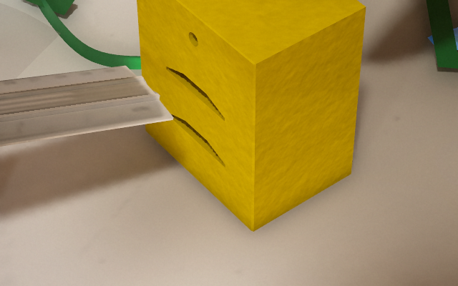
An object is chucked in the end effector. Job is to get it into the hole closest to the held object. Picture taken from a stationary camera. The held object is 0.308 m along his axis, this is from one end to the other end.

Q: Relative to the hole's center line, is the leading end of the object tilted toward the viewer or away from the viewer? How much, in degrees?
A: away, 11 deg
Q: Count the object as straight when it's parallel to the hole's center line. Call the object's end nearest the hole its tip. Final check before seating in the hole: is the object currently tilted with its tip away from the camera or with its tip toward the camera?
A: It is tilted with its tip 11° away from the camera.
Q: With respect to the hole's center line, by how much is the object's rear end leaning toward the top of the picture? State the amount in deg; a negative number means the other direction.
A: 16
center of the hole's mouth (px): (194, 89)
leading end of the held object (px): (149, 89)
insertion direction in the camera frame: [0.79, -0.43, 0.43]
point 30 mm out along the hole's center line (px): (122, 126)
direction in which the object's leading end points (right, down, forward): [0.79, -0.14, 0.59]
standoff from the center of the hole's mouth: 15.6 mm
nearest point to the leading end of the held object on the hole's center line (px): (157, 108)
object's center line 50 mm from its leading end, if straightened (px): (22, 153)
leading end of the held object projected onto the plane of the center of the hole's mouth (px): (186, 70)
